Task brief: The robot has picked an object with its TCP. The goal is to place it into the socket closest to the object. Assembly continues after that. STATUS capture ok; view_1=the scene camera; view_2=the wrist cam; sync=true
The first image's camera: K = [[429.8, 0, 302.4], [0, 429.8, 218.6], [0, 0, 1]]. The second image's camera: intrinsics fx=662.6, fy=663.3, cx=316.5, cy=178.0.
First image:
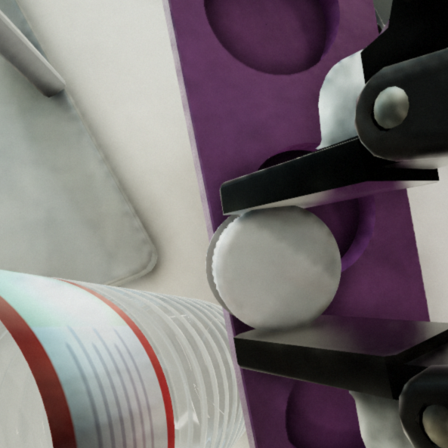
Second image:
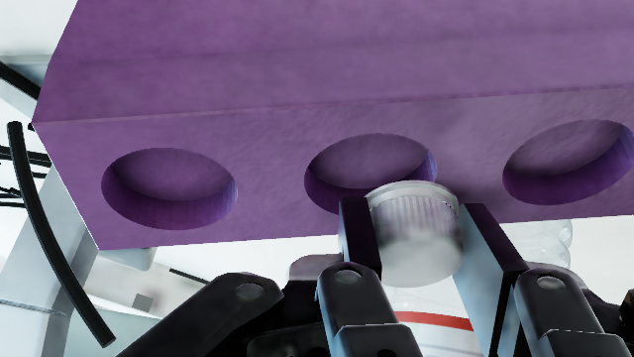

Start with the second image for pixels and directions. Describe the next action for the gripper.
Move the object 7.7 mm to the left and 15.0 mm nearer to the camera. Then push it straight in.

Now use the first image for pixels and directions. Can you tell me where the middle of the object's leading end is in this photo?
(265, 263)

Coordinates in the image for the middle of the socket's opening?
(313, 211)

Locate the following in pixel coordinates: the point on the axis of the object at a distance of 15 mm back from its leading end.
(280, 267)

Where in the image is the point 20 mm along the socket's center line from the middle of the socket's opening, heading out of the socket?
(344, 207)

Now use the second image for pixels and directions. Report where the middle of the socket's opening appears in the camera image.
(370, 178)

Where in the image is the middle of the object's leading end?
(405, 210)

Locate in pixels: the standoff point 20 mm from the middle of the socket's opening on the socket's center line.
(379, 246)

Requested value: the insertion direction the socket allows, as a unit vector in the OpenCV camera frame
[-0.06, -0.78, 0.63]

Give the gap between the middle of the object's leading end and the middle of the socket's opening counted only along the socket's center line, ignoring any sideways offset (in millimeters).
0.5 mm

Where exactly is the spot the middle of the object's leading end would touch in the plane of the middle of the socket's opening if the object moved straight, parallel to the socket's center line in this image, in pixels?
(405, 209)

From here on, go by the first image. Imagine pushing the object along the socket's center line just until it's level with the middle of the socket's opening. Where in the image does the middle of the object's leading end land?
(265, 263)

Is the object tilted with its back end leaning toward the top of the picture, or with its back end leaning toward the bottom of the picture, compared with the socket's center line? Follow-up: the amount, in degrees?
Up, 1°
